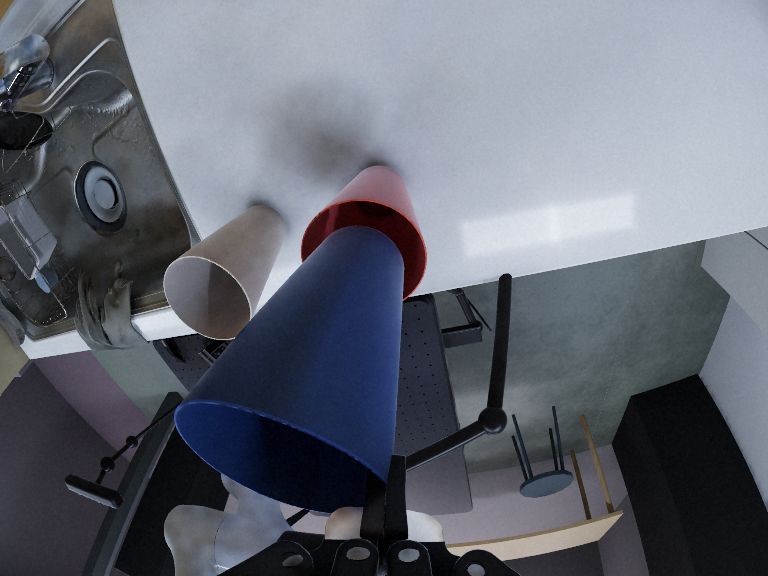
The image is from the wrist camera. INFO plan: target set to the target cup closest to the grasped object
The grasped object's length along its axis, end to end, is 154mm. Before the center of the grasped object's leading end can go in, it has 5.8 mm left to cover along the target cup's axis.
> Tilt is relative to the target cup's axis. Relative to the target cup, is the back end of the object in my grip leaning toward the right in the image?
No
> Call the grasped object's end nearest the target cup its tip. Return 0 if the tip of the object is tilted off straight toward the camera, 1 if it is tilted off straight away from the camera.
0
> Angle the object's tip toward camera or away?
away
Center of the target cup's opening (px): (362, 259)
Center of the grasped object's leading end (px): (361, 263)
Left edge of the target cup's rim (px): (302, 245)
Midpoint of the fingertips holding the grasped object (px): (388, 474)
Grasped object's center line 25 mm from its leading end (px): (352, 283)
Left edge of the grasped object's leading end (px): (321, 251)
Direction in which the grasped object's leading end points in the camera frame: [0.17, -0.58, 0.80]
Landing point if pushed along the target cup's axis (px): (362, 259)
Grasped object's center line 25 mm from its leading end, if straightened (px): (356, 282)
